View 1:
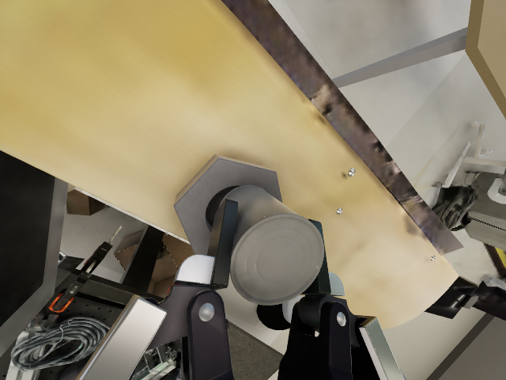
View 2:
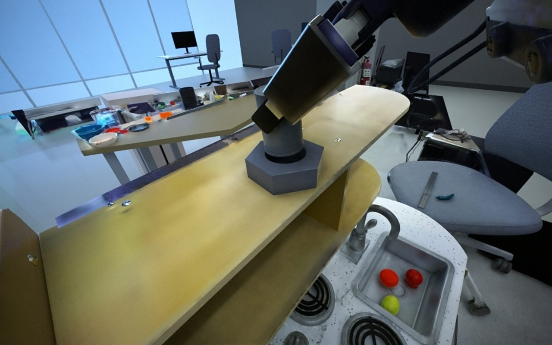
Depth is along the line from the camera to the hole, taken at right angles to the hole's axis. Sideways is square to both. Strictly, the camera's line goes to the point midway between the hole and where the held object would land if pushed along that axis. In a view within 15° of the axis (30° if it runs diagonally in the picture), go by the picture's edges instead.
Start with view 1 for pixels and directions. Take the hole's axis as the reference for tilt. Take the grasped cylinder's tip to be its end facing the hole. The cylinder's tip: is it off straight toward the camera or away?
Away, by 5°.
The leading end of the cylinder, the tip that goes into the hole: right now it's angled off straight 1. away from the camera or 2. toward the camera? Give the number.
1
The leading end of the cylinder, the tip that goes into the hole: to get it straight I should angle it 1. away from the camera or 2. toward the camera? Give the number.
2
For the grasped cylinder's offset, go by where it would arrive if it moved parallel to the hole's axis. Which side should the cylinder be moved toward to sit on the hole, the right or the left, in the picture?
left
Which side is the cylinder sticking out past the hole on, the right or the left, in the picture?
right
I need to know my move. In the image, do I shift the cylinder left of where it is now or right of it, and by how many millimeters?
Left of it, 7.3 mm
